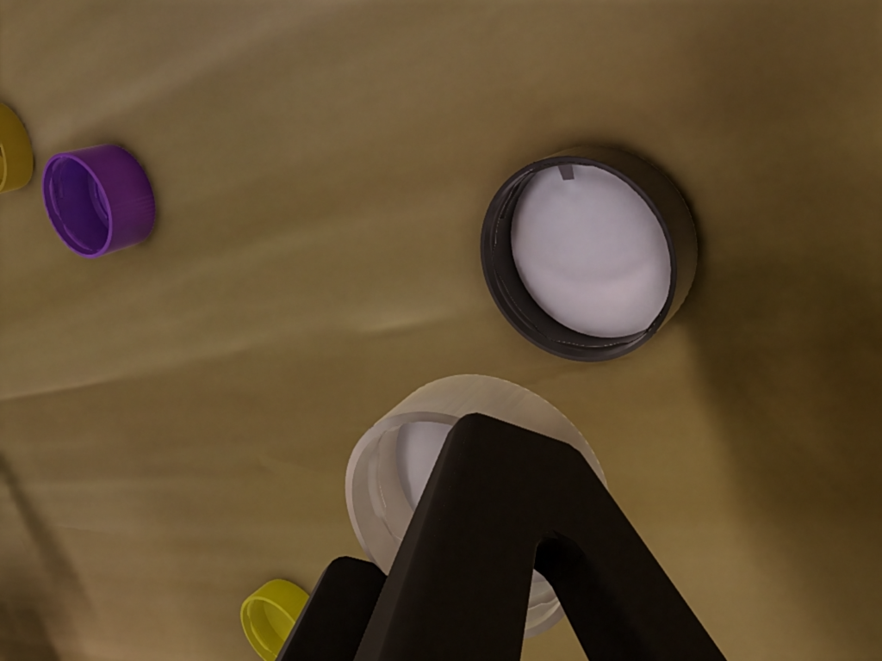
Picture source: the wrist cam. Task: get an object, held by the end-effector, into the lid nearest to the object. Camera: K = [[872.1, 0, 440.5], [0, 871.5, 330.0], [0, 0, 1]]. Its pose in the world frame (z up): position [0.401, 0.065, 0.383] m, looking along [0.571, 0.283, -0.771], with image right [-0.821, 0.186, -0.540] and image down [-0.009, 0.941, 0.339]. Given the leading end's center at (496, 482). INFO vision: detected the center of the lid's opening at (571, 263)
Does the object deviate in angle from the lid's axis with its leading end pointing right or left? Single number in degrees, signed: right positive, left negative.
-4
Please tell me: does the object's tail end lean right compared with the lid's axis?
yes
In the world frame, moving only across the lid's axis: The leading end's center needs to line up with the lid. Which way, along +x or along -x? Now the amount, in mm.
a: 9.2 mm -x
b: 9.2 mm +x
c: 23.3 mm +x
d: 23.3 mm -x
c
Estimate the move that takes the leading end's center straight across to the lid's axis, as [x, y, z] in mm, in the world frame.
[23.3, -7.4, 0.0]
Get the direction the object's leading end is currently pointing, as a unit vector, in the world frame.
[0.06, -0.04, -1.00]
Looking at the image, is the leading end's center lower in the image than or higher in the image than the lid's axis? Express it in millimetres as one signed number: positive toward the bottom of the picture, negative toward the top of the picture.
2.0
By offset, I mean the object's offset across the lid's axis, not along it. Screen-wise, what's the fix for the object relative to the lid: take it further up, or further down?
Take it further up on the screen.
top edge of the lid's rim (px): (578, 162)
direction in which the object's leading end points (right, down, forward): [0.48, -0.38, 0.79]
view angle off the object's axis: 42°
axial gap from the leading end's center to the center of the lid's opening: 74.4 mm
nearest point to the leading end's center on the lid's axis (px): (340, 415)
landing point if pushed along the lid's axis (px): (689, 296)
